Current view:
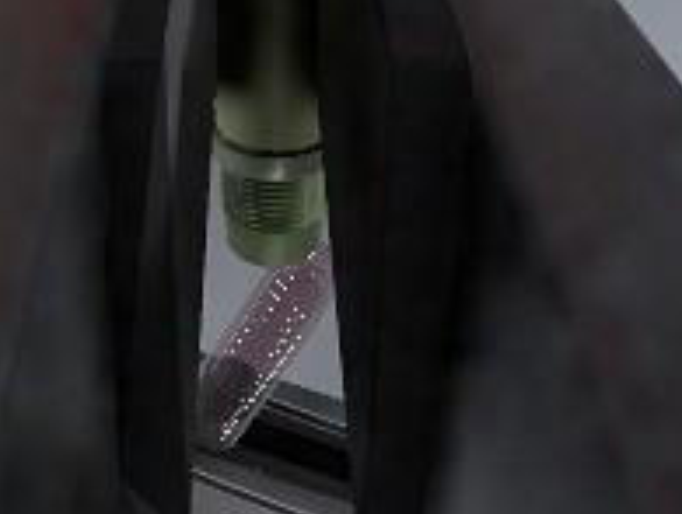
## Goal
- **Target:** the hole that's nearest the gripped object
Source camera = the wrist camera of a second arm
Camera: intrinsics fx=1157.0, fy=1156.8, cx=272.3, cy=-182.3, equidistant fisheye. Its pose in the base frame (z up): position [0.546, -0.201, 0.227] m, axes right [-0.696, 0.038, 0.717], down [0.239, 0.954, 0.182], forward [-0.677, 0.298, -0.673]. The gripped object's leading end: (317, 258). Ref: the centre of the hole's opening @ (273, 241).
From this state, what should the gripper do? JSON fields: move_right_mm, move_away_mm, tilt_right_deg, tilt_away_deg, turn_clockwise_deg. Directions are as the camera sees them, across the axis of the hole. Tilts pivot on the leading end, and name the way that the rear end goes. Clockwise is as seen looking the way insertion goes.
{"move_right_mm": -4.0, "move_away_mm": -4.8, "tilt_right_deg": 24, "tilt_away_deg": -4, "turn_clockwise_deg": 0}
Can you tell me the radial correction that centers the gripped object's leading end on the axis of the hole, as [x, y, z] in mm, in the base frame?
[6.3, -0.3, 0.3]
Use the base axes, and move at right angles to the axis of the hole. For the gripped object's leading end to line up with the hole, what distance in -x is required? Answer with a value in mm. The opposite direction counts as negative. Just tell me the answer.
-6.3
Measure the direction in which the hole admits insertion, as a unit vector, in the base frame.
[-0.04, -1.00, 0.01]
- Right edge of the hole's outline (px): (314, 241)
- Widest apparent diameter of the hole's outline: 80 px
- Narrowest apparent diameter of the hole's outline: 47 px
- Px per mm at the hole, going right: 11.2
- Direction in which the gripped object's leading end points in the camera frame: [0.41, -0.85, -0.32]
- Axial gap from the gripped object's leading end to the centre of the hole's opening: 5.6 mm
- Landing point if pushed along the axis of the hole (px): (318, 211)
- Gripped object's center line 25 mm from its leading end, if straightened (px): (311, 435)
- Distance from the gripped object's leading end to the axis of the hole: 6.3 mm
